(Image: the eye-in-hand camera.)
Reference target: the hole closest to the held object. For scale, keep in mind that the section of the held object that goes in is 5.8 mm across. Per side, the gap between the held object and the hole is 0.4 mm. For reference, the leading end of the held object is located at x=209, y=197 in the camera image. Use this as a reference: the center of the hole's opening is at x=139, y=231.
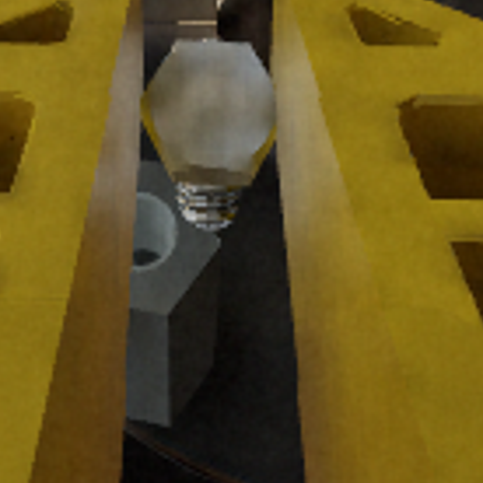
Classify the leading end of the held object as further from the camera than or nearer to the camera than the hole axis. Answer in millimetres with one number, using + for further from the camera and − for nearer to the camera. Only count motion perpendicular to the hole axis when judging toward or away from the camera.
-3.3

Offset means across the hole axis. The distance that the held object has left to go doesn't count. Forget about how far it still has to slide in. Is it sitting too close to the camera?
Yes

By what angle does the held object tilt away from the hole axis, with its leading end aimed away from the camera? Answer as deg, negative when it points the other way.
5

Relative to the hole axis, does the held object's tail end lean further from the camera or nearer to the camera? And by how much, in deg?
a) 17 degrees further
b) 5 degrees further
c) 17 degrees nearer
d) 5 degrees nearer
d

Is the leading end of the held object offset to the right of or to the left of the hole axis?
right

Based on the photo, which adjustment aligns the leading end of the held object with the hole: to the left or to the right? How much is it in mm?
6.8 mm left

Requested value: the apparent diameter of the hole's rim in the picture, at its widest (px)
68

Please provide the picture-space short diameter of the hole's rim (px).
65

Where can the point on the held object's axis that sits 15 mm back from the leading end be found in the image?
x=211, y=141

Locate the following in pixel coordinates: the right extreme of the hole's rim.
x=172, y=231

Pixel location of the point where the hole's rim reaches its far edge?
x=139, y=197

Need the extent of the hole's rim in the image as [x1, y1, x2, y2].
[107, 197, 171, 265]

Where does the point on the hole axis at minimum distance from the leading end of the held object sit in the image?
x=135, y=160

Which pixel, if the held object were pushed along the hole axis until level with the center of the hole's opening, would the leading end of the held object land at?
x=206, y=266
